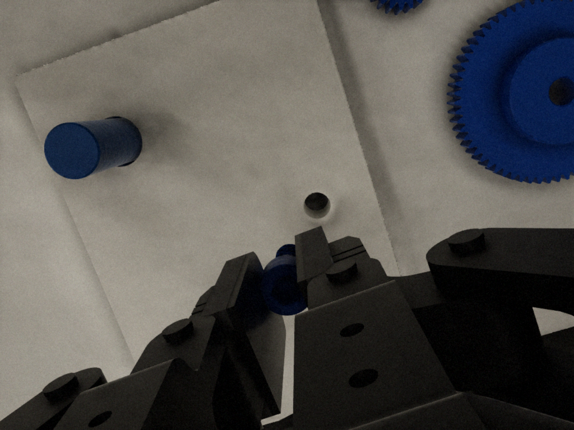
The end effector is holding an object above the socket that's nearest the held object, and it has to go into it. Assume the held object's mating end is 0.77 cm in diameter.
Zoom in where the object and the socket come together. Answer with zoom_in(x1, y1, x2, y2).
zoom_in(220, 170, 400, 350)
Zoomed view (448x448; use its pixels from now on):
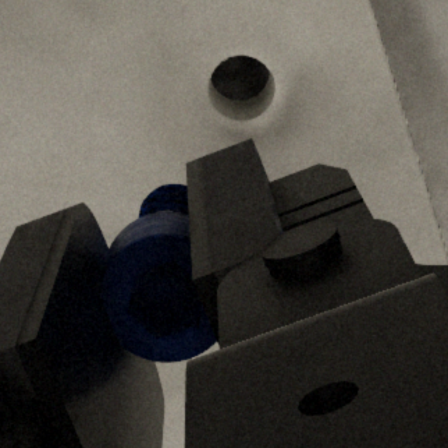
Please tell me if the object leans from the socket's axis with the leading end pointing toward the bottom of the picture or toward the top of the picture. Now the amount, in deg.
1° down
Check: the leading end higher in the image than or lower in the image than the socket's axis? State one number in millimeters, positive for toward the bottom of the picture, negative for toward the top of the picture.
+6
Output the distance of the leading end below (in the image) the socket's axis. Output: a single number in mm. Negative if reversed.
+6
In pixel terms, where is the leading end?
(174, 216)
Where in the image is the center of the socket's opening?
(241, 88)
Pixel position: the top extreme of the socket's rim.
(241, 56)
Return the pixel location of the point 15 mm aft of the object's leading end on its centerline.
(170, 259)
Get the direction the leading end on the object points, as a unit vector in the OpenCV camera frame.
[0.04, -0.20, 0.98]
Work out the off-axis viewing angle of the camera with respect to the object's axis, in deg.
16
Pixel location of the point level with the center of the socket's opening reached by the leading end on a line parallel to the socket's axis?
(182, 130)
